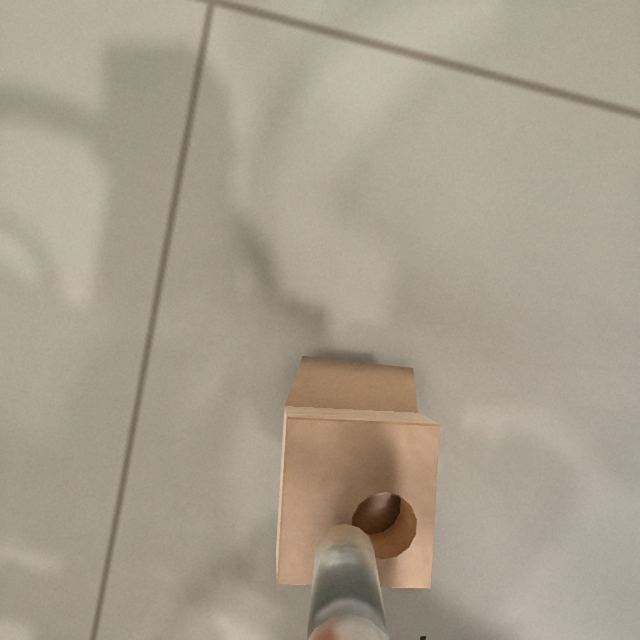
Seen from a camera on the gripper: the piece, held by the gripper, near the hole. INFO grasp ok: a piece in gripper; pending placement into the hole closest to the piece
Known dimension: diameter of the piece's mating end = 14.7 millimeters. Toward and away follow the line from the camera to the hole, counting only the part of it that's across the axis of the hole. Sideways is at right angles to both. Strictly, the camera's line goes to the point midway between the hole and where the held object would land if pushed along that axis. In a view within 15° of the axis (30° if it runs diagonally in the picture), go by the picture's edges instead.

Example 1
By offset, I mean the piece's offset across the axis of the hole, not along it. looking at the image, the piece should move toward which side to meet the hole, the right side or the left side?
the right side
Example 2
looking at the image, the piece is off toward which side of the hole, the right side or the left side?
the left side
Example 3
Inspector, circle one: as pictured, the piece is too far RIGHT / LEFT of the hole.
Left
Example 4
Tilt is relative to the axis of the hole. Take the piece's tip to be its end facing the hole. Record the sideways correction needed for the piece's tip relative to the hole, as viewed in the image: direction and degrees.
Left, 5°
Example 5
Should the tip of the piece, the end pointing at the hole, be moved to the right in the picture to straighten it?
No
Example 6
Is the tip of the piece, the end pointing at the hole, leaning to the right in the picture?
Yes
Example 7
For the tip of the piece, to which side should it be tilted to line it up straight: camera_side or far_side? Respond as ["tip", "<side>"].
["tip", "camera_side"]
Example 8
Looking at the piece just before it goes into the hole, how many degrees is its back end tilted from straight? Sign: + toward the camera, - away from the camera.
+3°
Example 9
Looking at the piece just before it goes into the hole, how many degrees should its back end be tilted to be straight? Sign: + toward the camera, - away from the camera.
-3°
